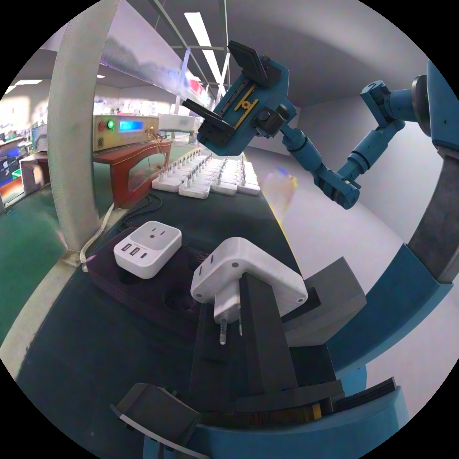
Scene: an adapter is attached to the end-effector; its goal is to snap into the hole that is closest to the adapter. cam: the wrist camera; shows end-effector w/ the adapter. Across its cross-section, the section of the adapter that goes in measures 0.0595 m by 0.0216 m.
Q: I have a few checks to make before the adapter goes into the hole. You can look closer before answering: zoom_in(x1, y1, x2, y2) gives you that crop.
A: zoom_in(190, 210, 360, 380)
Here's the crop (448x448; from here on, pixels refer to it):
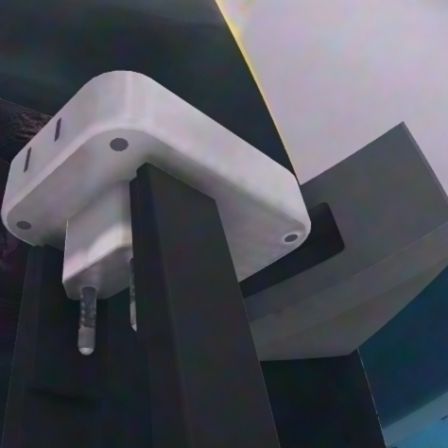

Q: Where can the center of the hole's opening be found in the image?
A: (265, 260)

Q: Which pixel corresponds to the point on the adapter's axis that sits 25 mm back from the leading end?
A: (202, 227)

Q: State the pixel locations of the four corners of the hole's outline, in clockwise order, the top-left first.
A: (195, 265), (326, 198), (346, 249), (204, 314)

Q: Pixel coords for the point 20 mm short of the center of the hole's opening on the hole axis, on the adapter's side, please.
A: (240, 245)

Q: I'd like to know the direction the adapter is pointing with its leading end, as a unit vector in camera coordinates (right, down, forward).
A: [0.79, 0.52, 0.33]

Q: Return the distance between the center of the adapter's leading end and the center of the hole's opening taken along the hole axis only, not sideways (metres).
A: 0.0159

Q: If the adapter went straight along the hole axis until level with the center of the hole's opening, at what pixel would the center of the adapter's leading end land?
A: (269, 261)

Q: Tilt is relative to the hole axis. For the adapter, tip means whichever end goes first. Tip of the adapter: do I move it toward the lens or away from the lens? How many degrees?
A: Away from the lens, 10.5°

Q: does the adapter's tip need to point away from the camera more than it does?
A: yes

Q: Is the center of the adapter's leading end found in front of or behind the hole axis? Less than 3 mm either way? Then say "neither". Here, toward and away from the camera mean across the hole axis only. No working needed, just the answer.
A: neither

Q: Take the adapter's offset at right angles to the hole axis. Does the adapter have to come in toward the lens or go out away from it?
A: out
